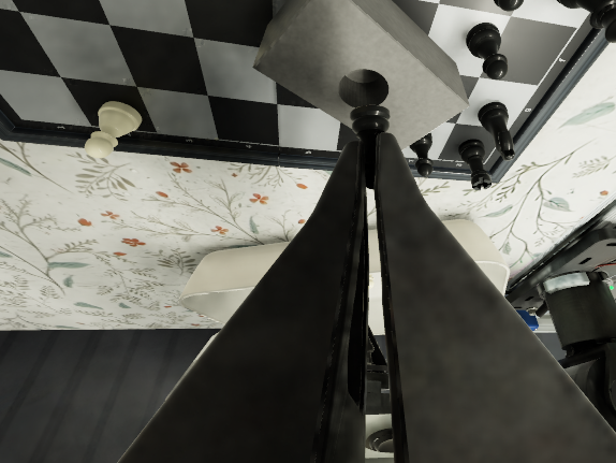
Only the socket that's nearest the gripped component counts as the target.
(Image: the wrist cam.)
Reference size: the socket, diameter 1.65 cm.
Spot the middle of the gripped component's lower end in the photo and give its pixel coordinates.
(369, 111)
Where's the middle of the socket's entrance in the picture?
(363, 90)
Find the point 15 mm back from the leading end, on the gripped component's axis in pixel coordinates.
(372, 159)
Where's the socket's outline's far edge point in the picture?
(364, 109)
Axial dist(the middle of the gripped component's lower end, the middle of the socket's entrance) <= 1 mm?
No
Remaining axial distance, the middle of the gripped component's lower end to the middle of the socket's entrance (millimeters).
10 mm
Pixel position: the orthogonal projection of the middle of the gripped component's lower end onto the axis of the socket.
(363, 110)
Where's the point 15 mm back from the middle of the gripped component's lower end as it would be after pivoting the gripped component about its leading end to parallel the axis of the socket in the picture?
(370, 148)
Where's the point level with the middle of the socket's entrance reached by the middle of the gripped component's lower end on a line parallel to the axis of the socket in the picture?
(369, 91)
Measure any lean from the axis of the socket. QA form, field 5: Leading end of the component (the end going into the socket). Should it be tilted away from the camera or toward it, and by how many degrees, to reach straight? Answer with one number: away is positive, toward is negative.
26°
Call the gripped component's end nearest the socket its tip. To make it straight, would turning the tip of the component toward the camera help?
No
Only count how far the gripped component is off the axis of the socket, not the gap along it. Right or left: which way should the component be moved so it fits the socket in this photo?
left
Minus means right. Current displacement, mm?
-2 mm
